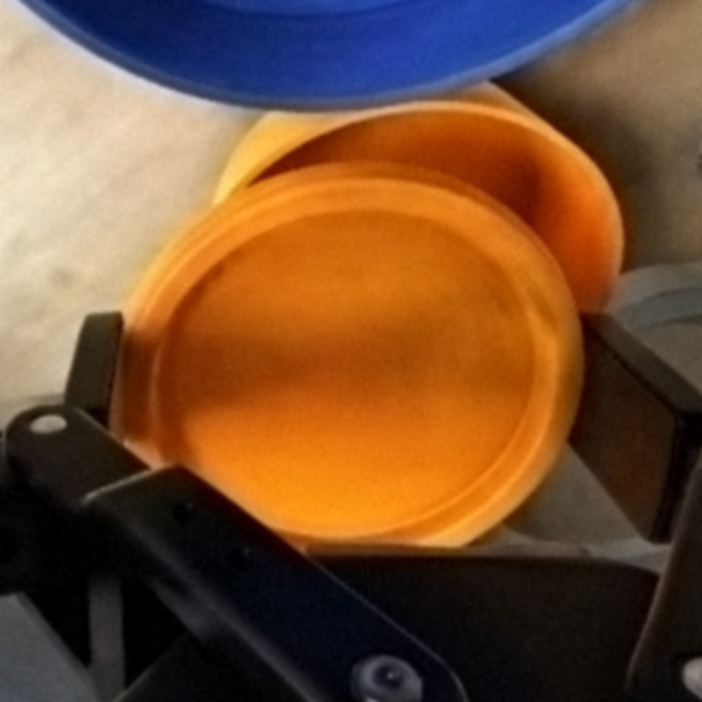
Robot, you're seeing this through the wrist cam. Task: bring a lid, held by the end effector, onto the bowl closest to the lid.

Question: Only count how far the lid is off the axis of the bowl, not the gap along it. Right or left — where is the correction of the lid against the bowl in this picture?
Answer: Right
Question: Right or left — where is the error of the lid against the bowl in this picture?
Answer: Left
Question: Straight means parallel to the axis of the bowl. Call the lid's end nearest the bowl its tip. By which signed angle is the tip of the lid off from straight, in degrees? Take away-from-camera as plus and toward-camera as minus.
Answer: +15°
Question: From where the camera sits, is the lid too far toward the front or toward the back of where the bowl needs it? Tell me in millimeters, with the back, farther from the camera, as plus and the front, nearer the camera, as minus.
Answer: +4.2 mm
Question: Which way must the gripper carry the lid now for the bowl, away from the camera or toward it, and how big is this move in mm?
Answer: Toward the camera, 4.2 mm.
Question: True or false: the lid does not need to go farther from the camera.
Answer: True
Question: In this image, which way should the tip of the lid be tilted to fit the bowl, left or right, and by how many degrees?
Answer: Right, 6 degrees
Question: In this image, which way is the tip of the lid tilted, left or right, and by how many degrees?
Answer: Left, 6 degrees
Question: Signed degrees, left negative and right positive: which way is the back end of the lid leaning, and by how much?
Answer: +6°
